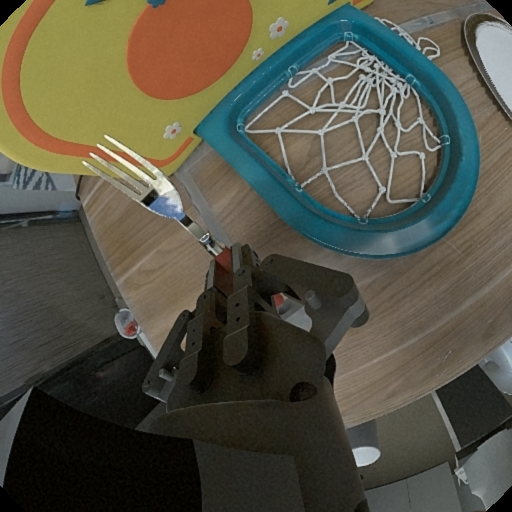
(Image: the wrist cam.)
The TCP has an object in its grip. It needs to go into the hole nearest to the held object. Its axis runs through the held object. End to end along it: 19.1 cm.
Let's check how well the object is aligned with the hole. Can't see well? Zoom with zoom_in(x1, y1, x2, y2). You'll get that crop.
zoom_in(230, 260, 330, 360)
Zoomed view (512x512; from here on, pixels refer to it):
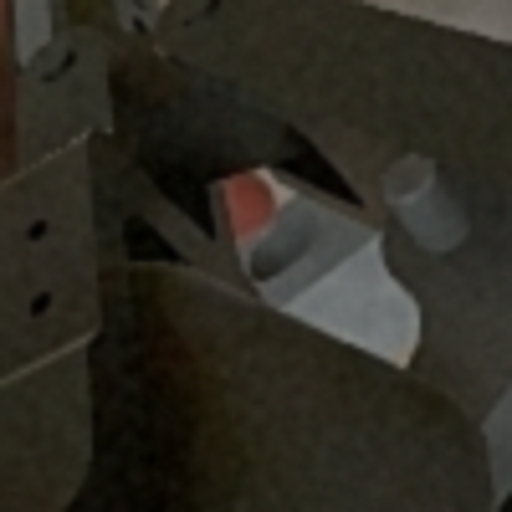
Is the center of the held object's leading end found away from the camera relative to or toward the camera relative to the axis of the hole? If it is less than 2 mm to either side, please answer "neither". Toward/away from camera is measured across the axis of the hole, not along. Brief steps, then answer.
Leading end at [247, 226], hole at [283, 246]
Gap along the axis ≈ 19.2 mm
Pushed straight in, it lands at [308, 270]
Its miss has a component of 34.7 px toward the camera
Scale that way ≈ 3.43 px/mm
Offset = 34.7 / 3.43 = 10.1 mm
Final answer: toward
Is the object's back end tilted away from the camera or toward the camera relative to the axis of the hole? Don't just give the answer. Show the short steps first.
If it were straight, the object would be seen about 50° from end-on
It's seen about 40° from end-on
Its back end leans 50 - 40 = 10° toward the camera, so its leading end points away from the camera
Final answer: toward
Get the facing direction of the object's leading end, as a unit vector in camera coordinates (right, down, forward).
[0.55, 0.56, 0.62]
